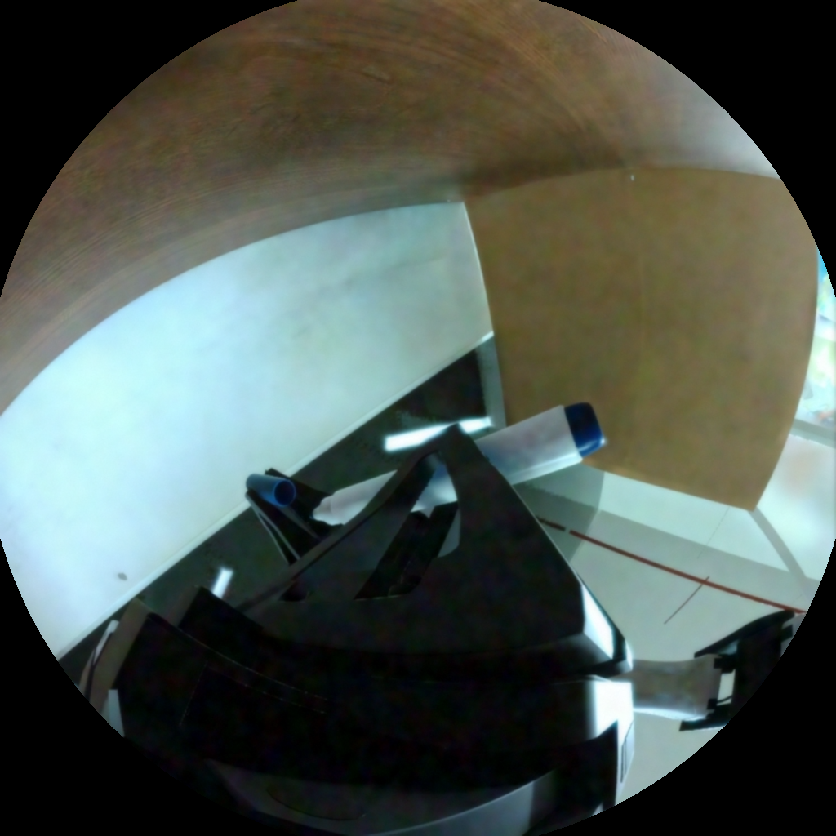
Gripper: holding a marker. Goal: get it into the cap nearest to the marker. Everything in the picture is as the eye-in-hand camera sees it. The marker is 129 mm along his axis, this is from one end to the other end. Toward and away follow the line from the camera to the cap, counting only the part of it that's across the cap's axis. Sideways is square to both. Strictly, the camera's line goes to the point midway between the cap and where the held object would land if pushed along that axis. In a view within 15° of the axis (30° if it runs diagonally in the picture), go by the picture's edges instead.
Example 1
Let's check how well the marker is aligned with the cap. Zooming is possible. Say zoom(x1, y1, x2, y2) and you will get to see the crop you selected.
zoom(260, 440, 380, 560)
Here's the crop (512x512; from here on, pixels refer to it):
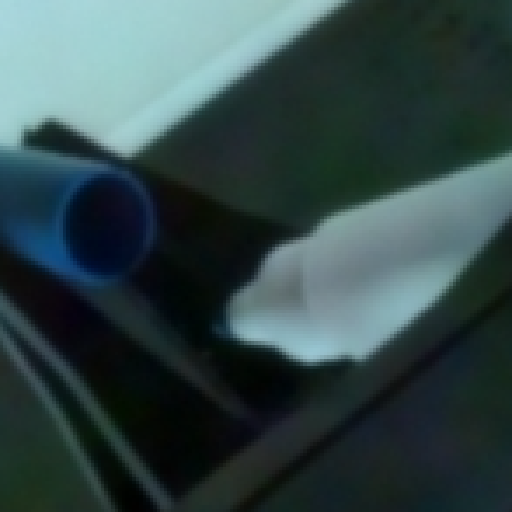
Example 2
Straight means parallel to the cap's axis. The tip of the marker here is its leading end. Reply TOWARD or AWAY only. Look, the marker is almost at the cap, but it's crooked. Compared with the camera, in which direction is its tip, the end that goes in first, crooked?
AWAY
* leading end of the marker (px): (218,323)
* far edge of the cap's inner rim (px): (146,239)
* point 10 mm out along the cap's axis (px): (147,237)
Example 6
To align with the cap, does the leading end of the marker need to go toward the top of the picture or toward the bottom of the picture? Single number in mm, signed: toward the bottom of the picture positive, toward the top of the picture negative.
-8
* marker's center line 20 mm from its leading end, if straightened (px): (331,358)
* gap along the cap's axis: 24 mm
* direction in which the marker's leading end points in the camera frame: [-0.78, 0.36, 0.51]
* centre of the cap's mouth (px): (106,225)
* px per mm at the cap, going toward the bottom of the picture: 7.6
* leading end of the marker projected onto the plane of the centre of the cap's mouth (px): (112,287)
